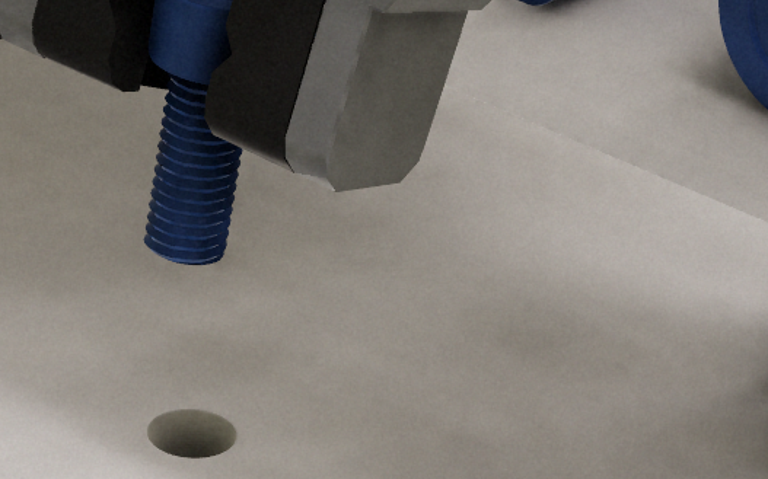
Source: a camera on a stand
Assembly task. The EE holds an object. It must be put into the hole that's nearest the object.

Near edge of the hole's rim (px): [190, 456]
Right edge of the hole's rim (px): [235, 435]
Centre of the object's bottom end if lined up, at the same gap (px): [202, 268]
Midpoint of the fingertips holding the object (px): [195, 123]
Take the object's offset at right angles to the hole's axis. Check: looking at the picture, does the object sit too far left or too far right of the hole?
Too far left
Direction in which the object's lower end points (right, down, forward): [-0.17, 0.87, 0.47]
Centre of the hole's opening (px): [191, 432]
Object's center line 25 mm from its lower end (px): [221, 12]
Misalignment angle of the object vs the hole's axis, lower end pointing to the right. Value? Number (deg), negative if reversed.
-5
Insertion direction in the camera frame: [-0.08, 0.84, 0.54]
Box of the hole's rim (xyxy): [148, 408, 235, 456]
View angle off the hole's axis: 57 deg
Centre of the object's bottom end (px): [184, 248]
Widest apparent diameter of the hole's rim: 87 px
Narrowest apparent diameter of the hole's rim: 48 px
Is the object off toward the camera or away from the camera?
away from the camera
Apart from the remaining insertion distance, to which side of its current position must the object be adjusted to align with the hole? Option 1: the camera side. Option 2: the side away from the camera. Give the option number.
1
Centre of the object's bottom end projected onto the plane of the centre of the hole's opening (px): [174, 411]
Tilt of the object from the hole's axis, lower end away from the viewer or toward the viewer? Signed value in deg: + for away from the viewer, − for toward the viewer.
-5
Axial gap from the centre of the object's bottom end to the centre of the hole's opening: 19.2 mm
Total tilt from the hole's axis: 7 deg
